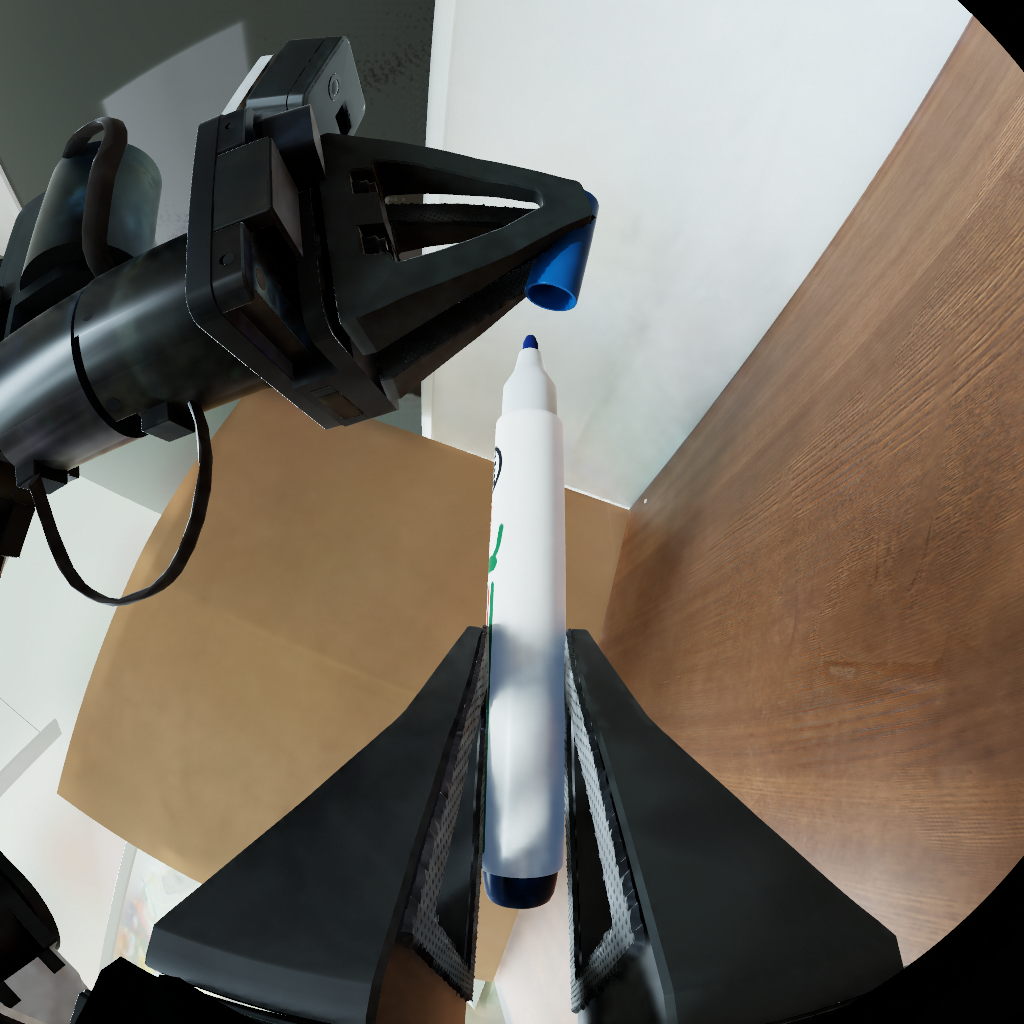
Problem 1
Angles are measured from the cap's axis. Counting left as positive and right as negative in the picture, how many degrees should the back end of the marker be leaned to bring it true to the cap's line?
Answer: 11°

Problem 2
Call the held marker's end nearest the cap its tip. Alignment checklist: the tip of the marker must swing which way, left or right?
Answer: right

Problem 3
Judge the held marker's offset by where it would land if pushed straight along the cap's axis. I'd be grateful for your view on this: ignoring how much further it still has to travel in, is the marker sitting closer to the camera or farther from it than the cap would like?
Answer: closer

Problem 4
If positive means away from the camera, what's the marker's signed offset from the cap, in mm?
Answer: -8 mm

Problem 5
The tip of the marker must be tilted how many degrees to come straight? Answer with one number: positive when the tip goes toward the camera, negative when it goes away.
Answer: +17°

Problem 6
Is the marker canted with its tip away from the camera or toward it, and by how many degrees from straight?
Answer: Tip away from the camera, 17°

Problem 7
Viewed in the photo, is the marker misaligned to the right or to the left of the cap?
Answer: Left
